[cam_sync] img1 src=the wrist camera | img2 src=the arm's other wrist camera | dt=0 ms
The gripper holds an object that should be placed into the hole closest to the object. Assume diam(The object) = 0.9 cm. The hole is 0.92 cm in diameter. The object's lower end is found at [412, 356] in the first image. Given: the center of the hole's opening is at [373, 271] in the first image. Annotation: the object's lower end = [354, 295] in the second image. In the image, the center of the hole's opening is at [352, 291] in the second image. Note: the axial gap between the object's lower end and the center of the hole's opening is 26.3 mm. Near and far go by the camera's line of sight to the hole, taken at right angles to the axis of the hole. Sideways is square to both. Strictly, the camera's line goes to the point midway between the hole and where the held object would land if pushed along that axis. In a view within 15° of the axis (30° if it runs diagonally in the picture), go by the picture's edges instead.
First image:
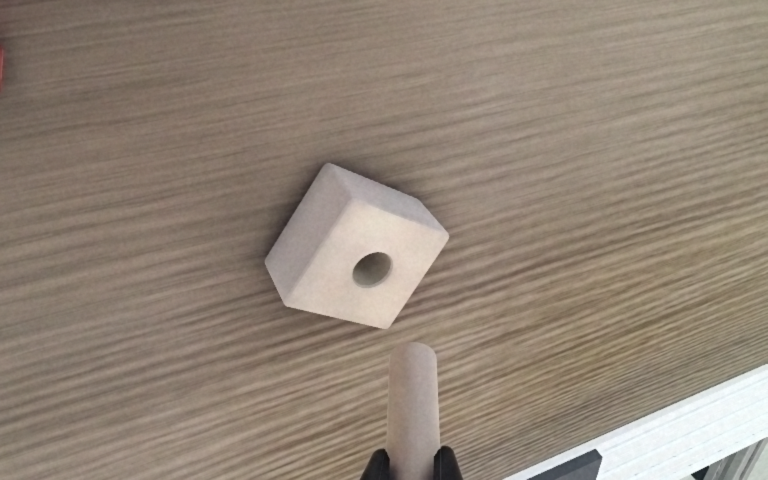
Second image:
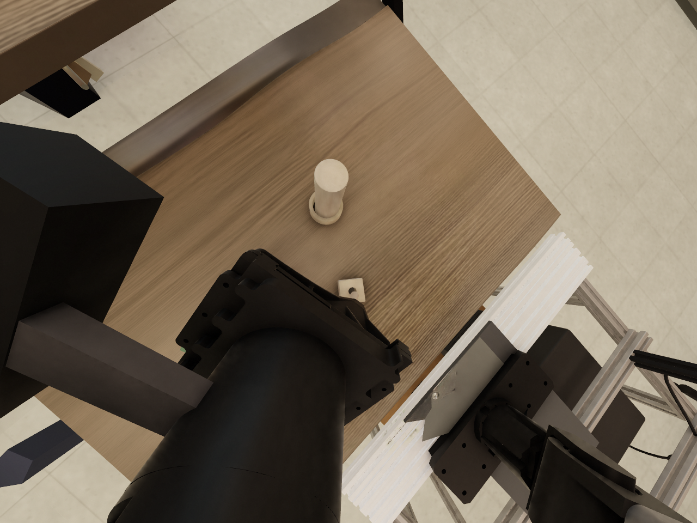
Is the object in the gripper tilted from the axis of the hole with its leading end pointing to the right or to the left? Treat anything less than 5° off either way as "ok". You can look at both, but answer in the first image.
Right

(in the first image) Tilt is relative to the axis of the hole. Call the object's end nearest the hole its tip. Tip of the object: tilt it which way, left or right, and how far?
24° to the left
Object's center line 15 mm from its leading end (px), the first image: [413, 423]
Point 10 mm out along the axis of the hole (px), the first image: [392, 299]
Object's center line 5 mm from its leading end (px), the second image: [354, 297]
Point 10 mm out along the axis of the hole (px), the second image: [354, 291]
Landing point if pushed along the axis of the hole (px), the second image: [350, 293]
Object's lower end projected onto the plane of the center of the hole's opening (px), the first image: [360, 275]
